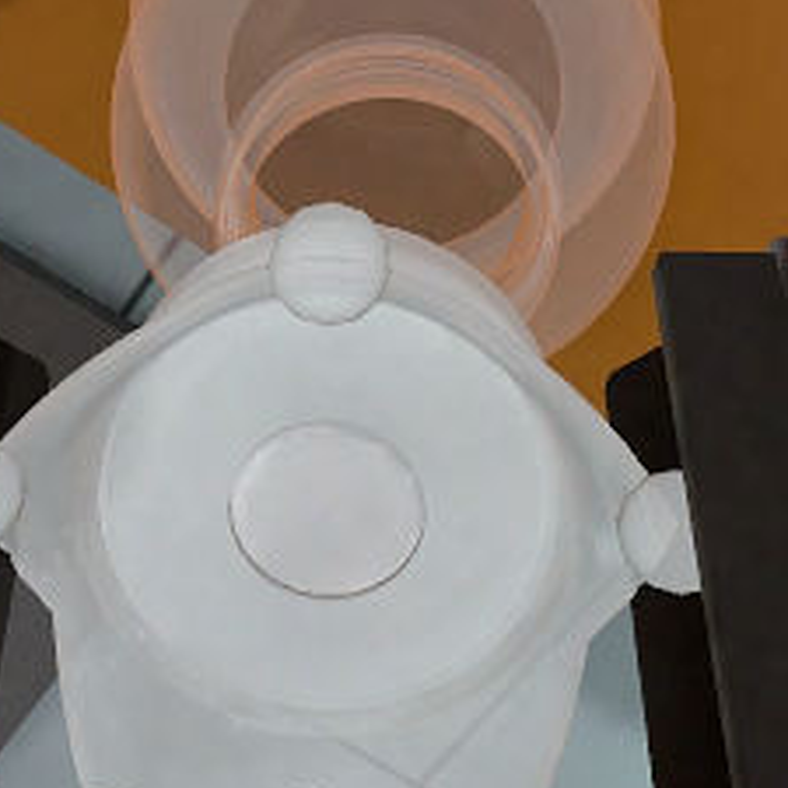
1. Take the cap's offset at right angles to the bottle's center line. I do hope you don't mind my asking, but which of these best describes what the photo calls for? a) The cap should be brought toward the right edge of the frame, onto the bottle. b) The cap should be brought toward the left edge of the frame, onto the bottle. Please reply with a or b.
a
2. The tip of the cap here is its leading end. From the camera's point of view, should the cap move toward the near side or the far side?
Toward the near side.
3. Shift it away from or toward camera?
Toward
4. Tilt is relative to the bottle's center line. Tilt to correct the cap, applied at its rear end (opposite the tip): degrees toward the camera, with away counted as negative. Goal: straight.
-7°
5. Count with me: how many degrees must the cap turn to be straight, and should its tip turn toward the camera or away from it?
7 degrees, toward the camera.
